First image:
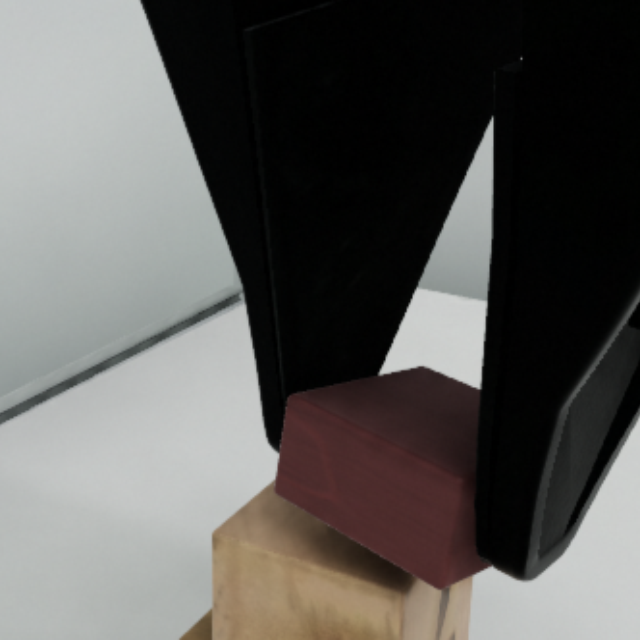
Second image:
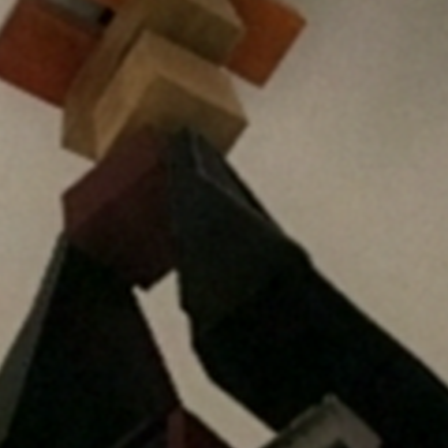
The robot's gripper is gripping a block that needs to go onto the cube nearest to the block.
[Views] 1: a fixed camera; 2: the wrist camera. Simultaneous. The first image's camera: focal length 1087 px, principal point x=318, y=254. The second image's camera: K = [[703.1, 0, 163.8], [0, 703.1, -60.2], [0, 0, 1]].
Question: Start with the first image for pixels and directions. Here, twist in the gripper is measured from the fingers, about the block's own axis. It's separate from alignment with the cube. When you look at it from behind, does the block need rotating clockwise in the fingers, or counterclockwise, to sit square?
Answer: counterclockwise
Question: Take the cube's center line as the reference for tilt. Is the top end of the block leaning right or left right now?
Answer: Right
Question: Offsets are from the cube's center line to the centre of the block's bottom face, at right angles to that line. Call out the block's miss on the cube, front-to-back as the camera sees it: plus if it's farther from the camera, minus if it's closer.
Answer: -7.5 mm
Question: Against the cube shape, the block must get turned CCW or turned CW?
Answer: CCW
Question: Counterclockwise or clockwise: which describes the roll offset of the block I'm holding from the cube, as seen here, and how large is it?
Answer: Clockwise, 16°.
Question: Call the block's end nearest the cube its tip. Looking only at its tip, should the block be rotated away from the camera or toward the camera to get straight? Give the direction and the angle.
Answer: Away from the camera, 5°
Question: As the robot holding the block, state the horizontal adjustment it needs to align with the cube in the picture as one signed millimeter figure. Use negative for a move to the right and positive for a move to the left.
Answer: +9.9 mm
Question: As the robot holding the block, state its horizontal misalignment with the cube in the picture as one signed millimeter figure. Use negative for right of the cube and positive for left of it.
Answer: -9.9 mm
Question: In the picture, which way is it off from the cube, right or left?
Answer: right
